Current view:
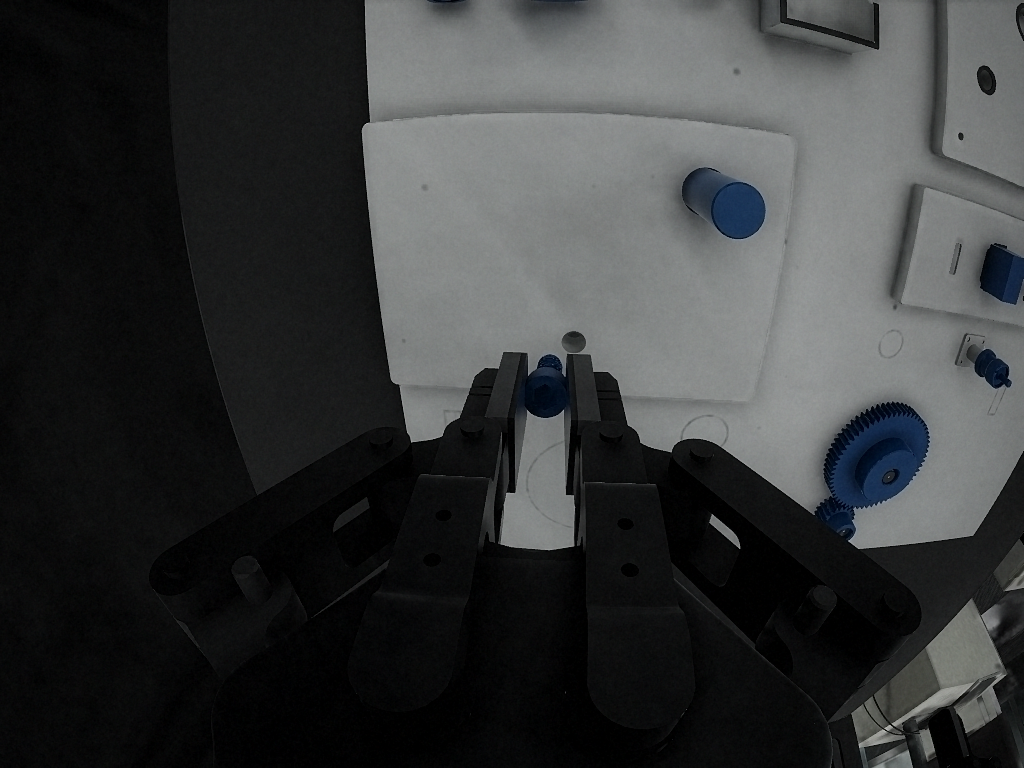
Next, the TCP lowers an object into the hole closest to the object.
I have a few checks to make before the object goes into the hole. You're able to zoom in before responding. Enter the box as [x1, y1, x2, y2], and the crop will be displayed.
[480, 290, 660, 470]
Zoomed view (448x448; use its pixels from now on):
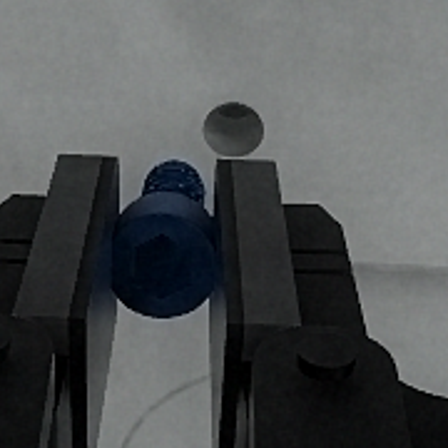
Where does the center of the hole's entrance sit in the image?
(233, 130)
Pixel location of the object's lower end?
(174, 189)
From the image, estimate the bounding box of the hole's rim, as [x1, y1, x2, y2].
[203, 103, 262, 157]
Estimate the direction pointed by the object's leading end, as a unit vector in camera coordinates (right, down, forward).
[0.12, -0.34, 0.93]
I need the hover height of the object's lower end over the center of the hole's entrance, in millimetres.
24.4 mm
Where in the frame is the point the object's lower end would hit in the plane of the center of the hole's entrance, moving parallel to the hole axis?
(184, 113)
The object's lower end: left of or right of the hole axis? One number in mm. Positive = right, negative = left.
-7.6
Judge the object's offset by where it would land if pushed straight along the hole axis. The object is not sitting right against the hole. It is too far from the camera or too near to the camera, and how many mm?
Too near to the camera, by 2.3 mm.
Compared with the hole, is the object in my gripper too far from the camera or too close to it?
It's too close to the camera.
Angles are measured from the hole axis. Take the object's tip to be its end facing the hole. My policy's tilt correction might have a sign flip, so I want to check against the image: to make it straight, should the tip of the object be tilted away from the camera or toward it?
The tip should be tilted toward the camera.
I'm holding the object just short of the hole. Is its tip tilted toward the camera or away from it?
Away from the camera.
